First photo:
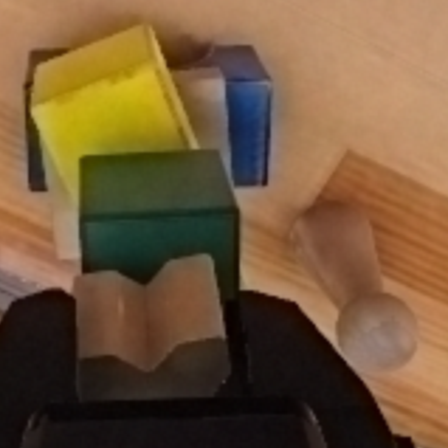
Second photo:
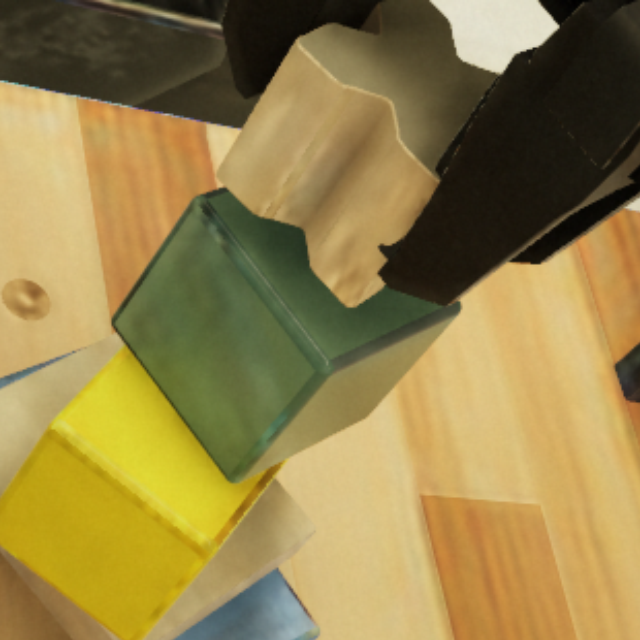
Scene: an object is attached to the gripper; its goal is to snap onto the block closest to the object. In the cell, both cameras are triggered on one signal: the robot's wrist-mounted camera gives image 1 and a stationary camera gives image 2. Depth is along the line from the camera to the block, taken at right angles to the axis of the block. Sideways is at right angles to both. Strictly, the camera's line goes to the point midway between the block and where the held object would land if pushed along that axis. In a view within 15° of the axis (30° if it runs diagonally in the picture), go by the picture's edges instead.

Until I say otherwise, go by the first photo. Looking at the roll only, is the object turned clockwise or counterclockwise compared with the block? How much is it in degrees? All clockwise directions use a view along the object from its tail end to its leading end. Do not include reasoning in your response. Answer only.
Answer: Counterclockwise, 8°
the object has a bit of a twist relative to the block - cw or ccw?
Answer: ccw
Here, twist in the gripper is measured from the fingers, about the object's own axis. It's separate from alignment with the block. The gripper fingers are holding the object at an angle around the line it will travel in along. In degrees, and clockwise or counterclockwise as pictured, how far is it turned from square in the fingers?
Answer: 9 degrees, counterclockwise
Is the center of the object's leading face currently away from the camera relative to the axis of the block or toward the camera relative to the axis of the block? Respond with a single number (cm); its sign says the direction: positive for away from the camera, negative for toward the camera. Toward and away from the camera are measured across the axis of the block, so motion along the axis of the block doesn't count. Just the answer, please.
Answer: 0.28
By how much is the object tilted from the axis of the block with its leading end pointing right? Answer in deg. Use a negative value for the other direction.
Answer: 2
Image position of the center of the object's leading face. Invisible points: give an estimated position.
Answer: (153, 322)
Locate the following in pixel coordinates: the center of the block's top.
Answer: (162, 283)
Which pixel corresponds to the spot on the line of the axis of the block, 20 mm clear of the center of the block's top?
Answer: (171, 345)
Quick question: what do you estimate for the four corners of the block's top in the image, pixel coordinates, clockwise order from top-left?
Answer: (77, 218), (242, 209), (241, 345), (86, 354)
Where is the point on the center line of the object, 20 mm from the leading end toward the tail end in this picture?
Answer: (157, 392)
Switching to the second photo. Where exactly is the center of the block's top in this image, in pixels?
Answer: (335, 251)
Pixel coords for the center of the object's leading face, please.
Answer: (337, 207)
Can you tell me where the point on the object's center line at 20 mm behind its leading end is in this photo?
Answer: (408, 105)
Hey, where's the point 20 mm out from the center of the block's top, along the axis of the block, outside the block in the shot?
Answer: (408, 158)
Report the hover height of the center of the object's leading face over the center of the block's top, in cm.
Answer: 0.81 cm
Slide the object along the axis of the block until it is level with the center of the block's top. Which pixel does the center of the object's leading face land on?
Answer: (309, 244)
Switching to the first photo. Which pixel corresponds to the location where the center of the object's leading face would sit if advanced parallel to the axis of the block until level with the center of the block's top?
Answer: (150, 298)
